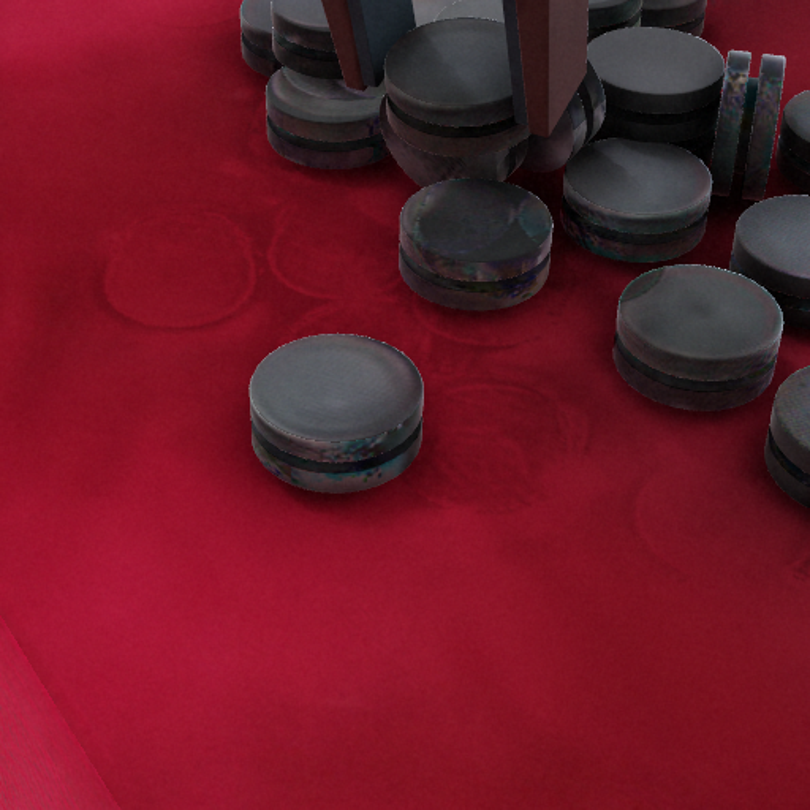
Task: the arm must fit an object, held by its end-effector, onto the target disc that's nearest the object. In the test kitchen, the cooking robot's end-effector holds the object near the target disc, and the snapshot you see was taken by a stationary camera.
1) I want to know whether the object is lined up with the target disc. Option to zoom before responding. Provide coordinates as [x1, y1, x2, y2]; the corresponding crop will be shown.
[300, 20, 600, 320]
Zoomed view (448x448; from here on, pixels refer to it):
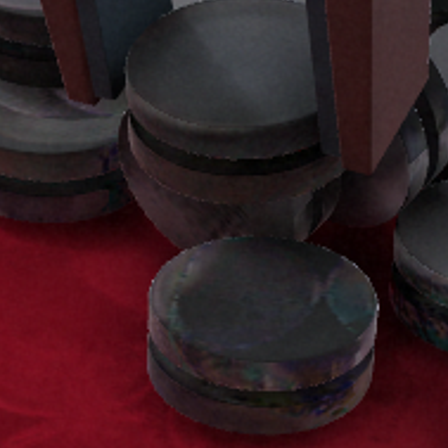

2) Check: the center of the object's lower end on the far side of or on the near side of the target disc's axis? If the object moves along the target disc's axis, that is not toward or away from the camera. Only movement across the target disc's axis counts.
far side

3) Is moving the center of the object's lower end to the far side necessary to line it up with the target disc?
no

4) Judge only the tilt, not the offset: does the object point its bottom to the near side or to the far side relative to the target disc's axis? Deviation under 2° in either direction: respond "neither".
far side

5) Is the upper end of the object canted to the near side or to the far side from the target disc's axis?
near side

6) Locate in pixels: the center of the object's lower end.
[246, 135]

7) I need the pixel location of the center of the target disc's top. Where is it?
[263, 295]

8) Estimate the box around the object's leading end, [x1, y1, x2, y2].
[130, 69, 362, 206]

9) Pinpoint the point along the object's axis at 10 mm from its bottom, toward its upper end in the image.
[244, 76]

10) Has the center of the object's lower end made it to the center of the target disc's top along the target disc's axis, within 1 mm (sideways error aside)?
no

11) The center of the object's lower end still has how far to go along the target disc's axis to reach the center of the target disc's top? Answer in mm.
20 mm

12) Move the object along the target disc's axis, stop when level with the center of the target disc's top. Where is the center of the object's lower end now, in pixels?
[240, 257]
